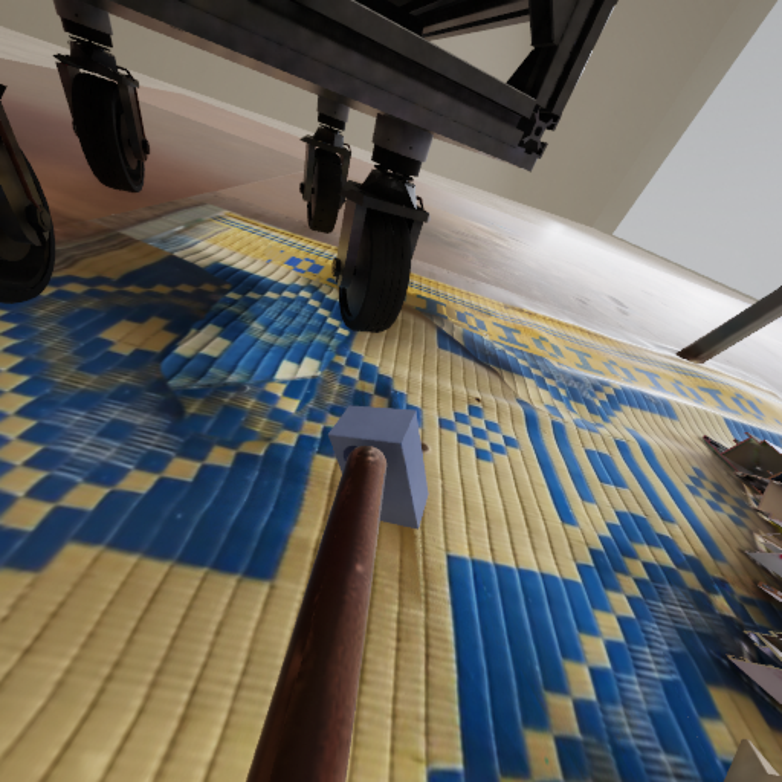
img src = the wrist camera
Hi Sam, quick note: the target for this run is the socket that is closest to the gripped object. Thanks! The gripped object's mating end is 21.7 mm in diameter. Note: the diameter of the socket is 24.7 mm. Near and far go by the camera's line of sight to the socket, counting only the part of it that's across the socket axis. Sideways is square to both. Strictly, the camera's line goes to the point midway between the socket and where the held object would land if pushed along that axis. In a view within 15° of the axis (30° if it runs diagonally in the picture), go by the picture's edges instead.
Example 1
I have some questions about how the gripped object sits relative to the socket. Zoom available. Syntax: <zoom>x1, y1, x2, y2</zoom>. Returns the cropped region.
<zoom>170, 330, 470, 630</zoom>
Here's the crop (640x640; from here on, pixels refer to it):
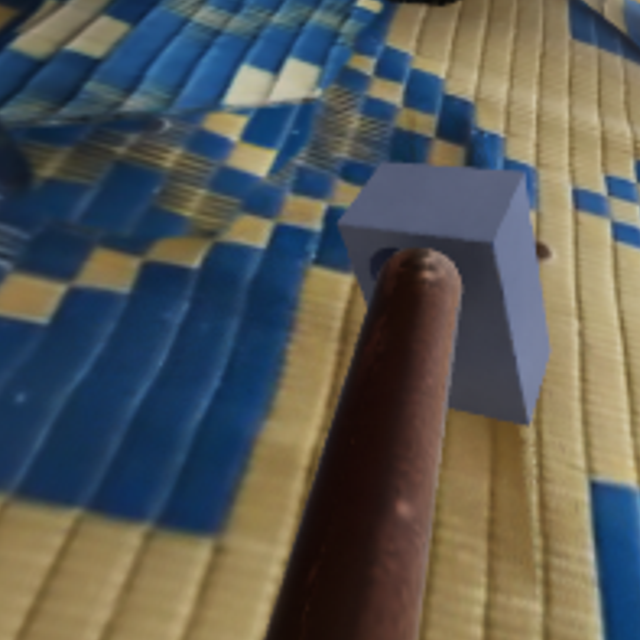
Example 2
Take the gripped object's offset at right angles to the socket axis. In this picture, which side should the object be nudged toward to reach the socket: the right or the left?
It should be nudged toward the left.
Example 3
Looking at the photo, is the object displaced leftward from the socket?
No
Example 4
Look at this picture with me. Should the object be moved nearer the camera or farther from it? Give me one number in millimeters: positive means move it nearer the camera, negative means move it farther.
-21.0 mm
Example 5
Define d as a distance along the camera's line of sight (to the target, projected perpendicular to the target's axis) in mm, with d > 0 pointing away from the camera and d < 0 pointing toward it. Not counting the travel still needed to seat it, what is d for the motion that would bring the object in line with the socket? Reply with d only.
21.0
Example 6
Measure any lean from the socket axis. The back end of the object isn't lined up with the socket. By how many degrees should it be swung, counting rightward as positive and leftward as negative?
-10.5°
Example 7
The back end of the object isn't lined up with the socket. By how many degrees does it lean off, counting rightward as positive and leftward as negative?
+10.5°
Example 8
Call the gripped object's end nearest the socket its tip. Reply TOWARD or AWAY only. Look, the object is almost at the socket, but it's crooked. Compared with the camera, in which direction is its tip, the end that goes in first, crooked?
AWAY
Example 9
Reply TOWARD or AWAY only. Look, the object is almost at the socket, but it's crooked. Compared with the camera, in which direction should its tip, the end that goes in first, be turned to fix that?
TOWARD
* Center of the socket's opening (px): x=407, y=279
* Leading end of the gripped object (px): x=421, y=278
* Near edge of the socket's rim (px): x=420, y=255
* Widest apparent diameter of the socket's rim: 84 px
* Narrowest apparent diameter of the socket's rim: 51 px
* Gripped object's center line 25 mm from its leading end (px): x=404, y=352
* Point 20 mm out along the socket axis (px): x=377, y=332
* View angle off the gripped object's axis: 41.0 degrees
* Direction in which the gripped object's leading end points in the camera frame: [0.08, -0.45, 0.89]
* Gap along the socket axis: 13.3 mm
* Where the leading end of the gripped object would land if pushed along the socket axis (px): x=439, y=243
